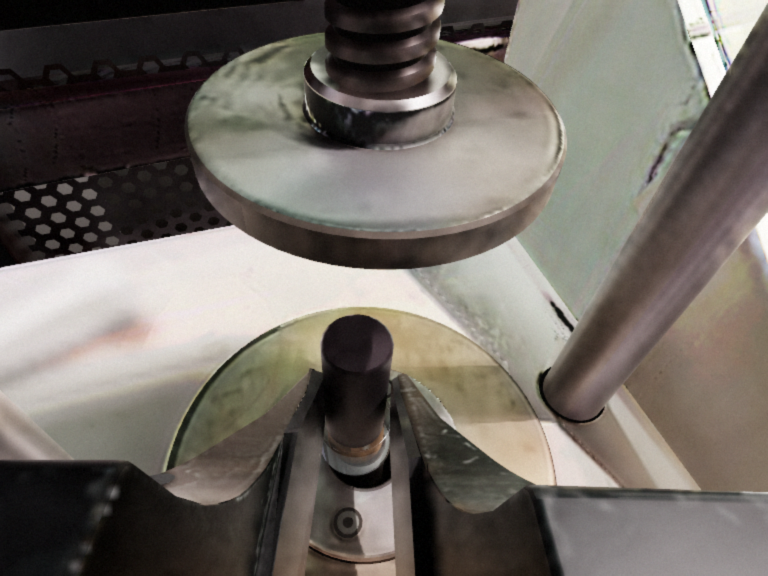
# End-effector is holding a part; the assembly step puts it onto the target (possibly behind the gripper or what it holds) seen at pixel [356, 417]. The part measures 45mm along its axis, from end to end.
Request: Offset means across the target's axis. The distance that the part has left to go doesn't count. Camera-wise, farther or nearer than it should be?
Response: Nearer

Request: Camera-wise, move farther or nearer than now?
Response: Farther

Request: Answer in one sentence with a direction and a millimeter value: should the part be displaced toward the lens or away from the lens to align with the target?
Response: It should be displaced 2.2 mm away from the lens.
